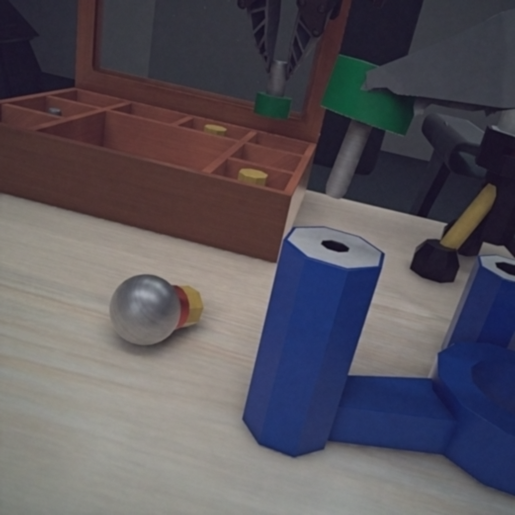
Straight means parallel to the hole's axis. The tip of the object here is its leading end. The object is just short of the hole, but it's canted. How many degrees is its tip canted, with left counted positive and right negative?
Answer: +7°
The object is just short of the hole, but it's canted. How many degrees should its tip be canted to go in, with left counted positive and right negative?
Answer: -7°
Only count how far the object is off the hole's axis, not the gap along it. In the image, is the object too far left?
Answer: Yes
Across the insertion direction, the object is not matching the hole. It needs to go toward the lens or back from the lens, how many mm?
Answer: Toward the lens, 4.2 mm.
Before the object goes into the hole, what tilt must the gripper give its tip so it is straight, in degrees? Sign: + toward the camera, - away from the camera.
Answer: -6°
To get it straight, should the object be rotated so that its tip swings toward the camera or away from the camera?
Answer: Away from the camera
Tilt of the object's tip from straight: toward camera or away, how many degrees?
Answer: Toward, 6°
